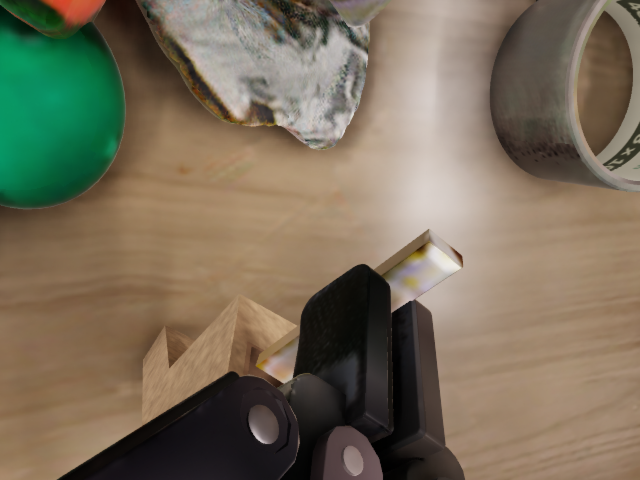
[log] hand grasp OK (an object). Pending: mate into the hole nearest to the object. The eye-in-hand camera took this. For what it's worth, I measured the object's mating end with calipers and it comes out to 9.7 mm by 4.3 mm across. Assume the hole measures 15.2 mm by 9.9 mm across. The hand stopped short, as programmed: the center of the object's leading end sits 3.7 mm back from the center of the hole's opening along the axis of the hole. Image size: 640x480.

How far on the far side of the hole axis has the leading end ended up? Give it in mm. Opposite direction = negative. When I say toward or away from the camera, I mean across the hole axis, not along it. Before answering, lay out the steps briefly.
Leading end at (271, 370), hole at (273, 372)
Gap along the axis ≈ 3.7 mm
Pushed straight in, it lands at (263, 377)
Its miss has a component of 11.6 px towards the camera
Scale that way ≈ 2.55 px/mm
Offset = 11.6 / 2.55 = 4.5 mm
Final answer: -4.5
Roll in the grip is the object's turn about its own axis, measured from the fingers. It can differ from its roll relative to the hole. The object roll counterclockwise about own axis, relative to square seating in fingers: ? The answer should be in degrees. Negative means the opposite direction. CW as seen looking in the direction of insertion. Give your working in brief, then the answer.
Across its leading end, its midline runs from (257, 360) to (285, 380)
Square in the fingers, that would run from (256, 362) to (285, 378)
So it's rolled about 8° clockwise
Final answer: -8
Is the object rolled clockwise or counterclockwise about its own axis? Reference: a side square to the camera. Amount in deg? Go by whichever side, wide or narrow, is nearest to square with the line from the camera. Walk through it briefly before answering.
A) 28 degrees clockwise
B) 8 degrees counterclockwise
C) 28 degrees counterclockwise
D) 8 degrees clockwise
Across its leading end, its midline runs from (257, 360) to (285, 380)
Square to the camera, that would run from (261, 355) to (281, 385)
So it's rolled about 28° counterclockwise
Final answer: C
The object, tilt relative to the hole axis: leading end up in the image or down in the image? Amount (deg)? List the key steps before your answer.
Leading end at (271, 370)
50 mm back along its center line: (418, 265)
If it were straight, that would be at (408, 245)
The difference has a component of 21.0 px down in the image
At about 4.81 px/mm, that's 21.0 / 4.81 = 4.4 mm
Its rear end leans asin(4.4 / 50) = 5° that way, so its leading end points up in the image
Final answer: Up, 5 degrees
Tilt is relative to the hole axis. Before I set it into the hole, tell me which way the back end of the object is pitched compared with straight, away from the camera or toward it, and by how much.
Toward the camera by 3°
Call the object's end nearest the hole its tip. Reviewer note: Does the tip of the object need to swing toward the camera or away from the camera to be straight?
The tip needs to swing 3° toward the camera.
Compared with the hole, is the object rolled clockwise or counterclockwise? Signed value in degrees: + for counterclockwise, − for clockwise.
-9
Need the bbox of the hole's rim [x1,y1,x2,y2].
[247, 346, 297, 398]
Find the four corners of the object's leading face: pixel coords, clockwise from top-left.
(259, 353), (287, 374), (283, 386), (255, 366)
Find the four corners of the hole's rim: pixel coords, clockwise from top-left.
(251, 346), (297, 369), (296, 398), (247, 375)
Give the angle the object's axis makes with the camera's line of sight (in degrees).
47 degrees
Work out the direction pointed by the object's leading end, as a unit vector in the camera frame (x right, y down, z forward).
[-0.65, 0.56, 0.51]
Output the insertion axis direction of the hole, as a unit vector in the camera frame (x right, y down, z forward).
[-0.62, 0.64, 0.45]
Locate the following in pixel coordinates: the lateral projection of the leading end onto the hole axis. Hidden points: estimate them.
(281, 364)
